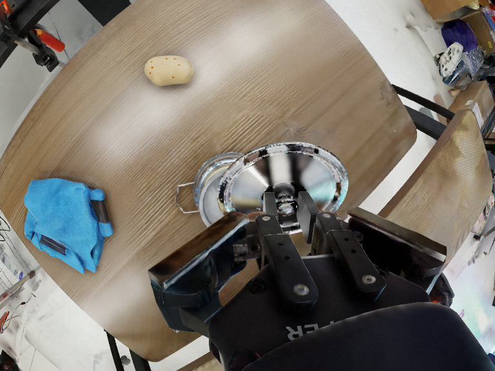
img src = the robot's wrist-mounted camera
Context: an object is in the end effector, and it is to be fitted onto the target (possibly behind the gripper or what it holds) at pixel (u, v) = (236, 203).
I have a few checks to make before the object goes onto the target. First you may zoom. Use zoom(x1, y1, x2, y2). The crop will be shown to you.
zoom(130, 30, 370, 270)
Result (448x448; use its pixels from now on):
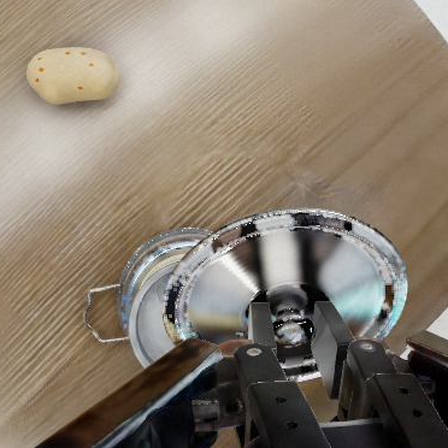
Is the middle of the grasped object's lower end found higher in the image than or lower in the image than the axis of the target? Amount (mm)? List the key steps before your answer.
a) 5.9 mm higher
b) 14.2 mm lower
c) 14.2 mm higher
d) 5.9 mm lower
Leading end at (286, 308), target at (199, 323)
Gap along the axis ≈ 40.9 mm
Pushed straight on, it lands at (263, 293)
Its miss has a component of 28.9 px toward the top of the picture
Scale that way ≈ 2.04 px/mm
Offset = 28.9 / 2.04 = 14.2 mm
=> c
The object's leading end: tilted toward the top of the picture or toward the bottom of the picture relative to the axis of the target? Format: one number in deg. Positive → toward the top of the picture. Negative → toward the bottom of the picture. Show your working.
Leading end at (286, 308)
10 mm back along its center line: (290, 327)
If it were straight, that would be at (293, 313)
The difference has a component of 15.2 px toward the bottom of the picture
At about 2.58 px/mm, that's 15.2 / 2.58 = 5.9 mm
Its back end leans asin(5.9 / 10) = 36° that way, so its leading end points toward the top of the picture
=> 36
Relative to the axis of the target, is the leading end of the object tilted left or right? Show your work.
Leading end at (286, 308)
10 mm back along its center line: (290, 327)
If it were straight, that would be at (293, 313)
The difference has a component of 1.7 px left
At about 2.52 px/mm, that's 1.7 / 2.52 = 0.7 mm
Its back end leans asin(0.7 / 10) = 4° that way, so its leading end points right
=> Right
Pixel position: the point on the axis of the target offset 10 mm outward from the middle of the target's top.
(201, 328)
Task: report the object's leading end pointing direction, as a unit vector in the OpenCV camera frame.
[-0.03, -0.70, 0.71]
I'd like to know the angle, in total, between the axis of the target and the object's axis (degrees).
36 deg
